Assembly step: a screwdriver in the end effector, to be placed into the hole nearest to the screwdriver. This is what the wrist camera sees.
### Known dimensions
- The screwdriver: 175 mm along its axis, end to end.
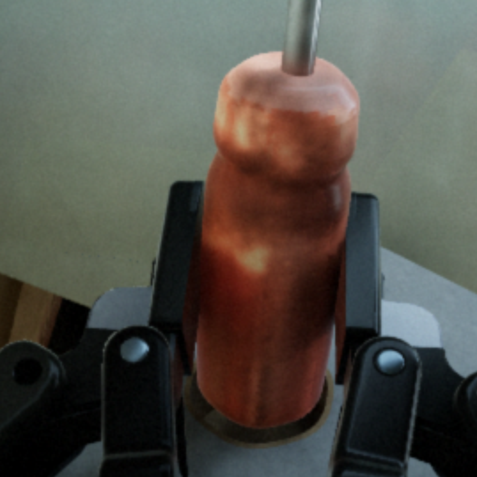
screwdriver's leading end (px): [260, 384]
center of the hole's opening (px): [259, 387]
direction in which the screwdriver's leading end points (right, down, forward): [-0.11, 0.70, 0.70]
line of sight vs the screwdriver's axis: 39°

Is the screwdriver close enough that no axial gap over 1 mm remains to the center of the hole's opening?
yes
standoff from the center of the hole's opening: 0.6 mm
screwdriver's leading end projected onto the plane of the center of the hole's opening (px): [260, 386]
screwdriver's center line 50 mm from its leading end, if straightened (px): [272, 230]
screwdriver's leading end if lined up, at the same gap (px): [259, 385]

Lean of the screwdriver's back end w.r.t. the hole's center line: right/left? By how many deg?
right, 1°

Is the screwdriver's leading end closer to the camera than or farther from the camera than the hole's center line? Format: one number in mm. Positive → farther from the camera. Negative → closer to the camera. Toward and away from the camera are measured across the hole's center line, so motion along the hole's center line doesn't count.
0.4

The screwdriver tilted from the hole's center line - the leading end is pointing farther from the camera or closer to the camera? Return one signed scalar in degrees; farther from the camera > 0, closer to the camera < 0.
1
